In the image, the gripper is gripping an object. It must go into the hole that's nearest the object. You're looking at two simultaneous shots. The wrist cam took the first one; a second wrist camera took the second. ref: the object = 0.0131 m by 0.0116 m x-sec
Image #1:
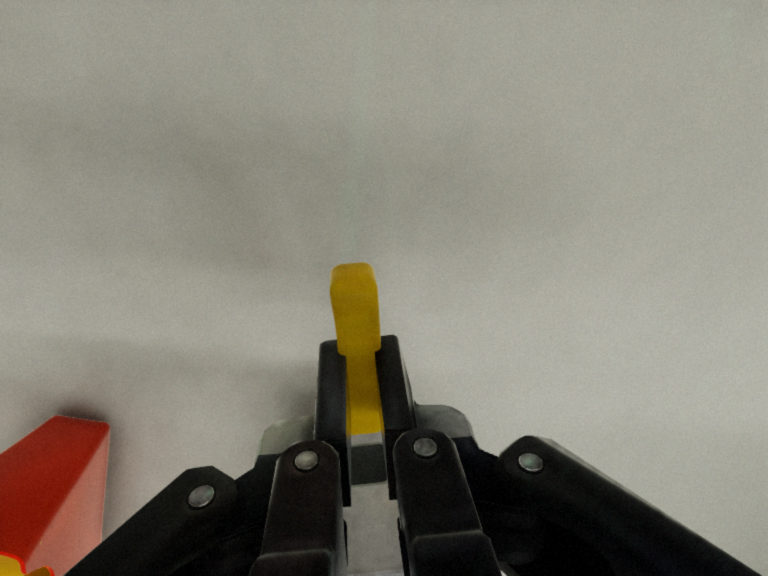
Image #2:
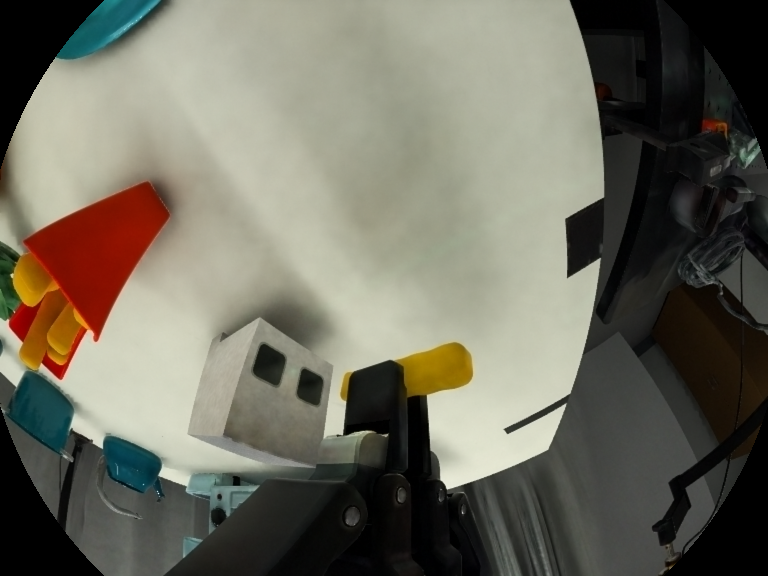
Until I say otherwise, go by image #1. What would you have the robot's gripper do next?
Tilt the object's back end 3° away from the viewer, pivoting on its leading end. Shift the object 6.2 mm away from the viewer. Then slide it straight in.
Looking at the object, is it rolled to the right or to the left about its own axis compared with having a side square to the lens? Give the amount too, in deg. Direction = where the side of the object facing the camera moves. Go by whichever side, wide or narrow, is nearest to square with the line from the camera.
2° left
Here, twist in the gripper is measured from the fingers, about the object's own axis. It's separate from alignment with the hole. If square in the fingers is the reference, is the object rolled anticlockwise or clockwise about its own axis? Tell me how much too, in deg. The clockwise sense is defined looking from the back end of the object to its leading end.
2° clockwise
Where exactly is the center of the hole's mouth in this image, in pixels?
(366, 463)
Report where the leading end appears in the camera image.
(364, 422)
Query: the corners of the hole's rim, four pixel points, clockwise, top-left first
(344, 447), (386, 443), (391, 481), (345, 485)
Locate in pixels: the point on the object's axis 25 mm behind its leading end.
(358, 357)
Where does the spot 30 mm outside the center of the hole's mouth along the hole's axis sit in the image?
(362, 394)
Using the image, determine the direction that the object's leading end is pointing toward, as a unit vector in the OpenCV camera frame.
[0.04, 0.84, 0.54]
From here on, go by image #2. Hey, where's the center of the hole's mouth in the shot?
(310, 387)
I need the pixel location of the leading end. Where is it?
(347, 390)
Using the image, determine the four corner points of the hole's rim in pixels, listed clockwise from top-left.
(302, 366), (323, 378), (319, 407), (296, 396)
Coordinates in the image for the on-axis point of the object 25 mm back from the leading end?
(398, 379)
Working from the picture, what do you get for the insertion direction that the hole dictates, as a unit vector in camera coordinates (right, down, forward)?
[-0.81, 0.39, 0.44]
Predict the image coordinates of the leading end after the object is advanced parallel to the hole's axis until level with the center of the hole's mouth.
(308, 398)
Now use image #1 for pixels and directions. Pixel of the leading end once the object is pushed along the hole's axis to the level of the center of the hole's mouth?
(368, 478)
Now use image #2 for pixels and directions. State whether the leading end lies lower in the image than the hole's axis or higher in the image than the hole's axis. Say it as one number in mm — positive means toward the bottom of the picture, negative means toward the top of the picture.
5.3
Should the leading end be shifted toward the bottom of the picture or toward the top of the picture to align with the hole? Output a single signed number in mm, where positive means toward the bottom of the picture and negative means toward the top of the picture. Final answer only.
-5.3
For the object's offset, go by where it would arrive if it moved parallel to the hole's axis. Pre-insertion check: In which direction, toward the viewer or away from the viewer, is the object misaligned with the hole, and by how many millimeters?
Toward the viewer, 3.2 mm
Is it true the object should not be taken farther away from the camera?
No
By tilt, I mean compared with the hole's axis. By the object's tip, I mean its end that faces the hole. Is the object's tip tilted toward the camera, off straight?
No.
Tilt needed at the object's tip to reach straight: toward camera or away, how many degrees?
Toward, 3°
